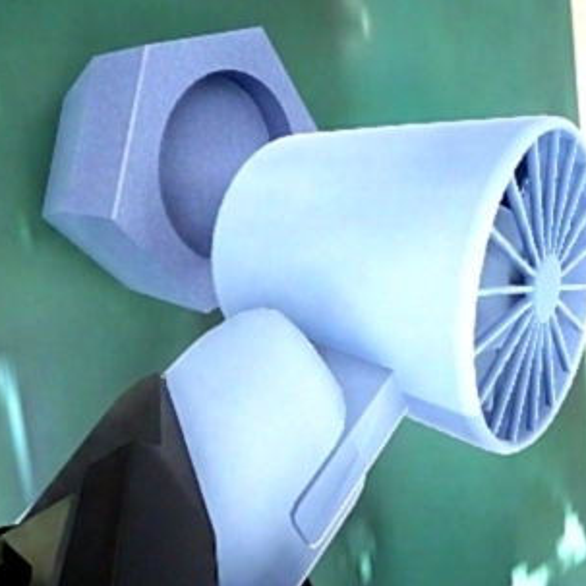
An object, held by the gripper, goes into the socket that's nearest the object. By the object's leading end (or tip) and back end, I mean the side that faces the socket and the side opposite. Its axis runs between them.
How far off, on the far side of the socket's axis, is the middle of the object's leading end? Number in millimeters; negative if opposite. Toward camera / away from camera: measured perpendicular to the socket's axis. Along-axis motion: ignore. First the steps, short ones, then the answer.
Leading end at (296, 246), socket at (235, 169)
Gap along the axis ≈ 36.2 mm
Pushed straight in, it lands at (196, 230)
Its miss has a component of 34.2 px towards the camera
Scale that way ≈ 2.54 px/mm
Offset = 34.2 / 2.54 = 13.5 mm
=> -13.5
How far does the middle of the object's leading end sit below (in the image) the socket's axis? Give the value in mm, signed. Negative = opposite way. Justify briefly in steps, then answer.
Leading end at (296, 246), socket at (235, 169)
Gap along the axis ≈ 36.2 mm
Pushed straight in, it lands at (196, 230)
Its miss has a component of 64.8 px down in the image
Scale that way ≈ 3.46 px/mm
Offset = 64.8 / 3.46 = 18.7 mm
=> 18.7
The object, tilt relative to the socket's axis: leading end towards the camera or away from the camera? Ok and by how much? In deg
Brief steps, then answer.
If it were straight, the object would be seen about 52° from end-on
It's seen about 47° from end-on
Its back end leans 52 - 47 = 5° towards the camera, so its leading end points away from the camera
=> away, 5°
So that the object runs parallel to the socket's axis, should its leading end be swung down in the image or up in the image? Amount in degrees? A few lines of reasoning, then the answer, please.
Leading end at (296, 246)
50 mm back along its center line: (514, 283)
If it were straight, that would be at (522, 283)
The difference has a component of 1.1 px up in the image
At about 5.87 px/mm, that's 1.1 / 5.87 = 0.2 mm
Its back end leans asin(0.2 / 50) = 0° that way
=> 0°
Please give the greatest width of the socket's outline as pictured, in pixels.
194 px
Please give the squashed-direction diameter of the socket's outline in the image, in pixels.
137 px
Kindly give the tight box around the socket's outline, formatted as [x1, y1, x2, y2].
[158, 69, 296, 263]
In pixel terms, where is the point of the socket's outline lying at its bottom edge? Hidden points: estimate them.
(227, 263)
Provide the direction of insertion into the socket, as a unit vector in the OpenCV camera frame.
[-0.73, -0.12, 0.68]
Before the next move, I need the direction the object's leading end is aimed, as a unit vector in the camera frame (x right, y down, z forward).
[-0.67, -0.12, 0.73]
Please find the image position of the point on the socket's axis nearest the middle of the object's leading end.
(337, 173)
